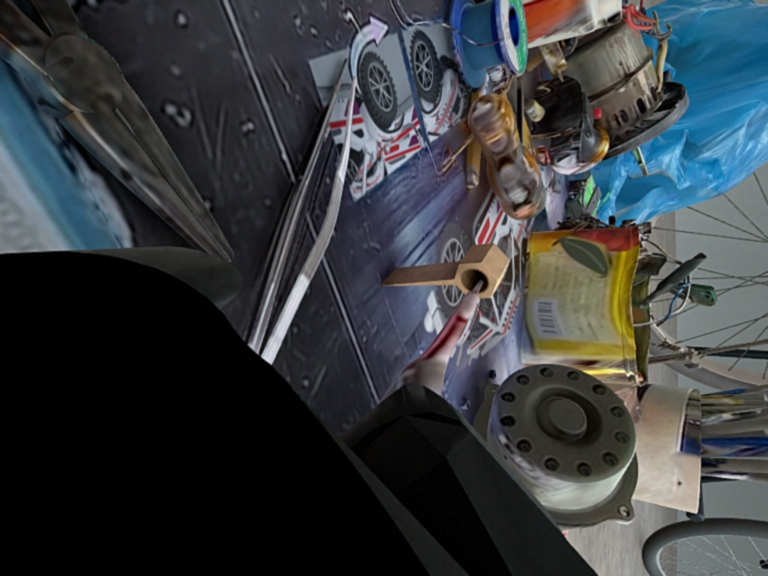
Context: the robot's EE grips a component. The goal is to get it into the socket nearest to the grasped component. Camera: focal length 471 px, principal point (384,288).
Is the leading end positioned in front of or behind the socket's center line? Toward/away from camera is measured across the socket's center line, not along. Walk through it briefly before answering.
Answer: Leading end at (481,281), socket at (474,281)
Gap along the axis ≈ 0.6 mm
Pushed straight in, it lands at (481,280)
Its miss has a component of 4.1 px toward the viewer
Scale that way ≈ 2.07 px/mm
Offset = 4.1 / 2.07 = 2.0 mm
So: In front
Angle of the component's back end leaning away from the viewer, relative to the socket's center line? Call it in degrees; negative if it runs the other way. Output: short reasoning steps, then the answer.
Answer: Leading end at (481,281)
50 mm back along its center line: (433,363)
If it were straight, that would be at (430,362)
The difference has a component of 0.7 px toward the viewer
At about 2.17 px/mm, that's 0.7 / 2.17 = 0.3 mm
Its back end leans asin(0.3 / 50) = 0° that way
So: 0
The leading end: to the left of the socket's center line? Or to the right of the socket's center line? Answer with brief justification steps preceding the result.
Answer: Leading end at (481,281), socket at (474,281)
Gap along the axis ≈ 0.6 mm
Pushed straight in, it lands at (481,280)
Its miss has a component of 5.6 px to the right
Scale that way ≈ 2.59 px/mm
Offset = 5.6 / 2.59 = 2.2 mm
So: Right
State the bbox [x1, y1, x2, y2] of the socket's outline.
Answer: [462, 269, 487, 292]
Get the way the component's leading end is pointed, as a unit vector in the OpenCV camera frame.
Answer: [0.45, -0.52, 0.73]
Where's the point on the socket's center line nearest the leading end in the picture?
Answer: (474,282)
